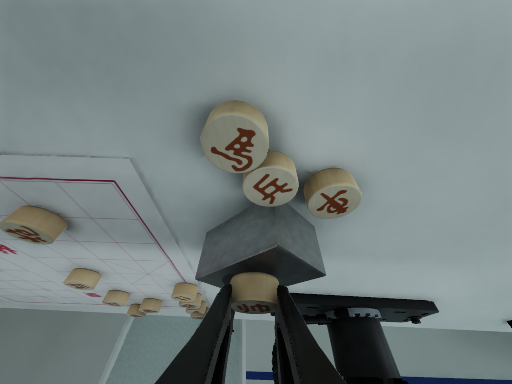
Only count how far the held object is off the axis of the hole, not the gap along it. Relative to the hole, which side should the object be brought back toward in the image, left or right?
Left
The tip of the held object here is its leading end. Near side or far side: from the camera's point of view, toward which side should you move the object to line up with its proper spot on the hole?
Far side
